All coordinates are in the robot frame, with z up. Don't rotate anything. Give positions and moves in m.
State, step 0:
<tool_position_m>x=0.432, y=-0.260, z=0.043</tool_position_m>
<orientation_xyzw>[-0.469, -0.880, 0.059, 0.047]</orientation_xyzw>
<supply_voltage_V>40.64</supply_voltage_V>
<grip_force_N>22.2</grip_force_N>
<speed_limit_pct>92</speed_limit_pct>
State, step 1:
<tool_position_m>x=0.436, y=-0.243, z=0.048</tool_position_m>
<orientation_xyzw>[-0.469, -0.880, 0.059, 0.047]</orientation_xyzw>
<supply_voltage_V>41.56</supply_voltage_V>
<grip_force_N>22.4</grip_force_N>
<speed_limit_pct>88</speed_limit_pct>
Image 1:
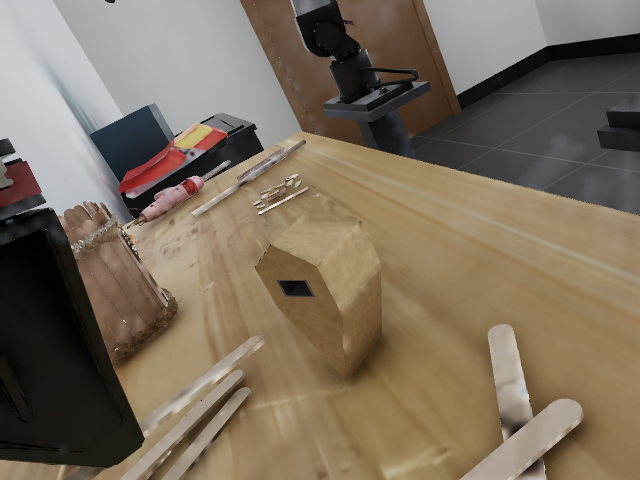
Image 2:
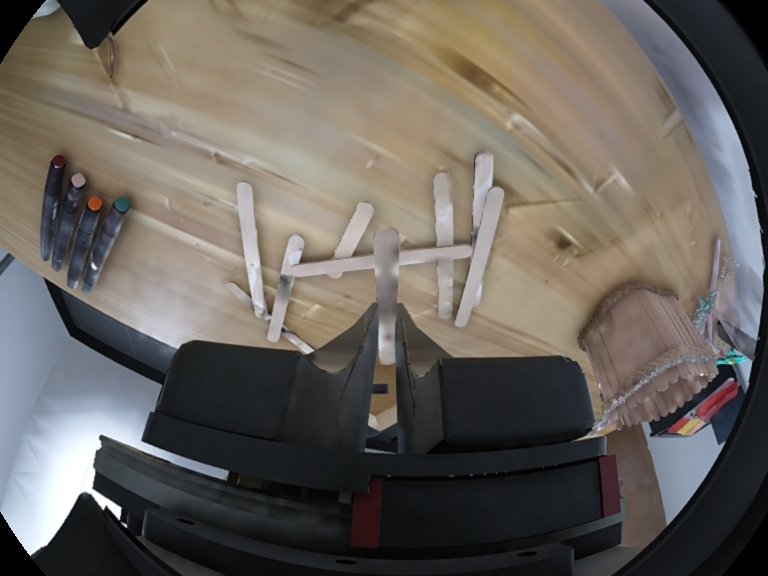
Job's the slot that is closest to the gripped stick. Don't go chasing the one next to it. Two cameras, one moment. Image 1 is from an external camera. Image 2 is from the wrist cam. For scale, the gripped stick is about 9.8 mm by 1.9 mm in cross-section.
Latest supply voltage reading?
41.56 V
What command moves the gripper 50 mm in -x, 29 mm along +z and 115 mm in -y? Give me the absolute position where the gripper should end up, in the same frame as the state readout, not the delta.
x=0.386, y=-0.358, z=0.077
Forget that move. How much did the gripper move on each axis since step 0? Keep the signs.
x=0.004, y=0.017, z=0.005
